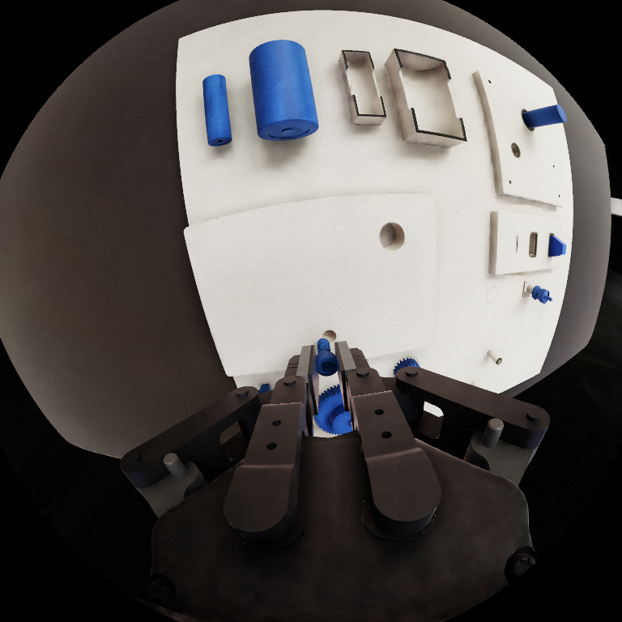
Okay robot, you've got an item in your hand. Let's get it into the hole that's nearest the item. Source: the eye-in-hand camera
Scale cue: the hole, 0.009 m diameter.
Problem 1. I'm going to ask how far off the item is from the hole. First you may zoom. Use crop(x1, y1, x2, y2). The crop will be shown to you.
crop(280, 290, 380, 390)
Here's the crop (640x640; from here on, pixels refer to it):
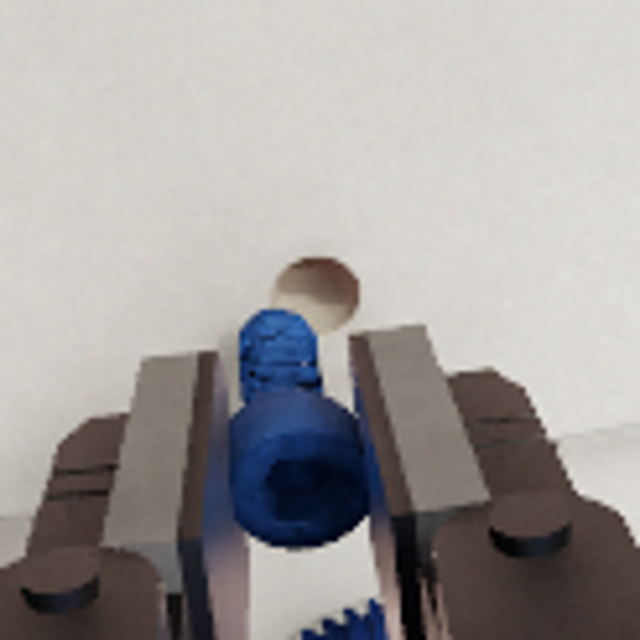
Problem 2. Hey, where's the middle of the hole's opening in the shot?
(315, 298)
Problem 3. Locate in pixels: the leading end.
(277, 342)
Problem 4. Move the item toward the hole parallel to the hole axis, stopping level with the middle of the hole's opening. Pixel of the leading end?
(275, 334)
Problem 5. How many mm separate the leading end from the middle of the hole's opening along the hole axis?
1 mm
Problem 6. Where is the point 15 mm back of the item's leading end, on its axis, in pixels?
(289, 417)
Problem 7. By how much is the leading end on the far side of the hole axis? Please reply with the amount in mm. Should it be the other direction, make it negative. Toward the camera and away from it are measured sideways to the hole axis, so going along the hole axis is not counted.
3
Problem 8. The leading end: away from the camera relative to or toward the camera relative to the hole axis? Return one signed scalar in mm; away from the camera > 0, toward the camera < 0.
3
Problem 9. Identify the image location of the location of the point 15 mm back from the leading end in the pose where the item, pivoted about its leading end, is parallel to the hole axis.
(293, 425)
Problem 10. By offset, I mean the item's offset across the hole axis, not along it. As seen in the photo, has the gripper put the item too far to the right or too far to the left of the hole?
It has put it too far to the left.
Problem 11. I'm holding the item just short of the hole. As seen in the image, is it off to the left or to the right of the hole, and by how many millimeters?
To the left, 5 mm
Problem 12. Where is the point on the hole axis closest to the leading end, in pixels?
(317, 305)
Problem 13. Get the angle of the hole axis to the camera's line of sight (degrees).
30
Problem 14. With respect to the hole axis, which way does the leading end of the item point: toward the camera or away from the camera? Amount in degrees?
4° away
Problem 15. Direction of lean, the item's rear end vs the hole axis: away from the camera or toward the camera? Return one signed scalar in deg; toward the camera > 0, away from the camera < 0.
4
